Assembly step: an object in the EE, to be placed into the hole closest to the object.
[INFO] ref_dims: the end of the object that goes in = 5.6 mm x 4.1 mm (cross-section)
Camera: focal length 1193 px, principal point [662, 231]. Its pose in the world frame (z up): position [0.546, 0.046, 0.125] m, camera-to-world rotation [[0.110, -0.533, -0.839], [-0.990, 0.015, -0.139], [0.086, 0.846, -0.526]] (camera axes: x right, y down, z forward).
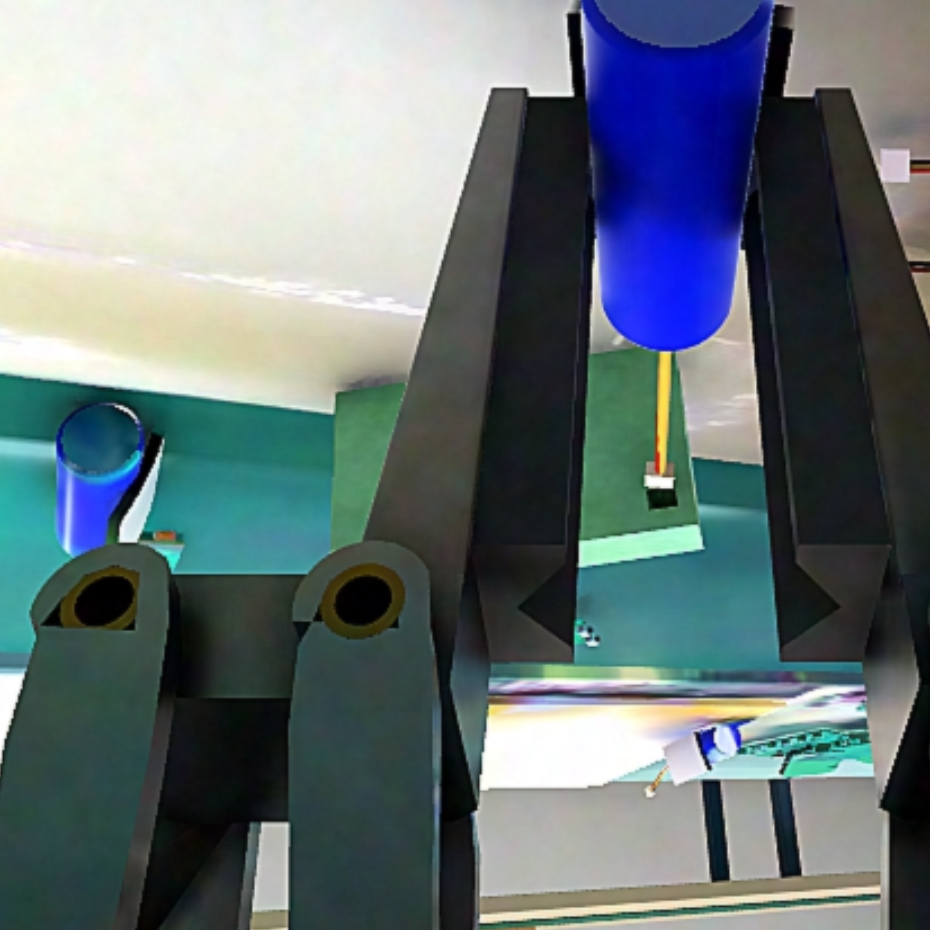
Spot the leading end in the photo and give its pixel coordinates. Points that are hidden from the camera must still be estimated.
[659, 479]

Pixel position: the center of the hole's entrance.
[661, 497]

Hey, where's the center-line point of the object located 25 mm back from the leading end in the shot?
[661, 434]

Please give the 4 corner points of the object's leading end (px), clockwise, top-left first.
[646, 470], [673, 471], [673, 488], [645, 486]

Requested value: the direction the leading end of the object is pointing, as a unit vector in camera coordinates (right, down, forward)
[-0.01, 0.51, 0.86]

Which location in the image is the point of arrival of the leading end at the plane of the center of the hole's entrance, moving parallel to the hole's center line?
[668, 510]

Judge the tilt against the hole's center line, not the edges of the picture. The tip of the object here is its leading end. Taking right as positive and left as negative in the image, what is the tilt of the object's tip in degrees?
-6°

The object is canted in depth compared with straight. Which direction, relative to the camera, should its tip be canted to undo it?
Toward the camera

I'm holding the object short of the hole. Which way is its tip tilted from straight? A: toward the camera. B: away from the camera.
B

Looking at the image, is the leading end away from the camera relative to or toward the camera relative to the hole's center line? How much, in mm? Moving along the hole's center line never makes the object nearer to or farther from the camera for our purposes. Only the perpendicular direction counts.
3.4 mm toward

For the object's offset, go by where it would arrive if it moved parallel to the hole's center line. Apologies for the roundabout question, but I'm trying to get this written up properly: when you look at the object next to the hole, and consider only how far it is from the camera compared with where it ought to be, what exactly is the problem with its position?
It's too close to the camera

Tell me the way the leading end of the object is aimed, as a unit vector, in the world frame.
[-0.99, -0.10, -0.03]

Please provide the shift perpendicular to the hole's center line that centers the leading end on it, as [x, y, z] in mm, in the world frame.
[-0.3, 1.2, -3.2]

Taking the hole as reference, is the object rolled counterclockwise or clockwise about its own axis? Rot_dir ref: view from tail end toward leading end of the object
Clockwise

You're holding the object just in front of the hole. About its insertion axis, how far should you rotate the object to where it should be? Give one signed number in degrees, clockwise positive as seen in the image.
-10°

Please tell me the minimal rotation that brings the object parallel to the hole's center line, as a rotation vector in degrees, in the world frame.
[0, 2, 6]

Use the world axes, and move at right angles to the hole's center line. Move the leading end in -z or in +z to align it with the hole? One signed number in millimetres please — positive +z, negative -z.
-3.2

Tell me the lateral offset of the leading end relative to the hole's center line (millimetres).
3.4
